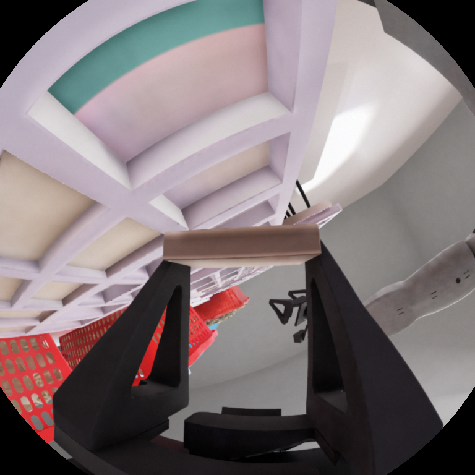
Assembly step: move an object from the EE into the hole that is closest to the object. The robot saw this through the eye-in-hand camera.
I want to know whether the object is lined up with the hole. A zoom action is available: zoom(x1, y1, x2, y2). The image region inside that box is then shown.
zoom(100, 50, 360, 310)
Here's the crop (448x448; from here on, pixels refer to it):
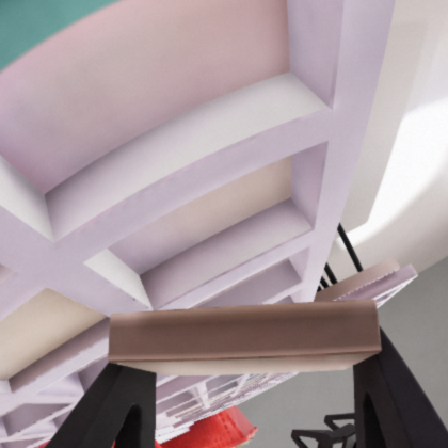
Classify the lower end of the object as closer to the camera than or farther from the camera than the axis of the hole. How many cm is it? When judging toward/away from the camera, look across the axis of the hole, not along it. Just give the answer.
0.3 cm farther
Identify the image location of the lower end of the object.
(247, 326)
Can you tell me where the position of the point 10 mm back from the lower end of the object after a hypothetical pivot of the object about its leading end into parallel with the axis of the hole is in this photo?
(266, 363)
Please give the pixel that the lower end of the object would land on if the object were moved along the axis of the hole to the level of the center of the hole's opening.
(209, 253)
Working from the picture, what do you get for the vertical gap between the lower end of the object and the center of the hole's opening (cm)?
2.2
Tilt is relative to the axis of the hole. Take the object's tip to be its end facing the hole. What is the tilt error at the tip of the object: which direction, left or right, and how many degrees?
Right, 25.4°
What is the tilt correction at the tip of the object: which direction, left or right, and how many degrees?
Left, 25.4°
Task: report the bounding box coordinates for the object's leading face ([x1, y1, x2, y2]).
[109, 298, 376, 343]
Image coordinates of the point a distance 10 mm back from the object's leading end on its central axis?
(248, 368)
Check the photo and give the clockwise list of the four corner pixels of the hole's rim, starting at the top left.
(80, 264), (326, 139), (313, 229), (153, 312)
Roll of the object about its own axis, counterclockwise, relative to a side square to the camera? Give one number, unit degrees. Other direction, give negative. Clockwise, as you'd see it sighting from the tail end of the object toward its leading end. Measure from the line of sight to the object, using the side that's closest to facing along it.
5.9
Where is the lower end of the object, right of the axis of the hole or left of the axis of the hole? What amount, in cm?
0.4 cm left
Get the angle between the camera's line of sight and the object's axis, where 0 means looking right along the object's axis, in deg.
77.6
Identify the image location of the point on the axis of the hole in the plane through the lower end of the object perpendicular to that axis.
(262, 314)
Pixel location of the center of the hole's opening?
(221, 239)
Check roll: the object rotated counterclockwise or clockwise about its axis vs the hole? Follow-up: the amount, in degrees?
0.1° counterclockwise
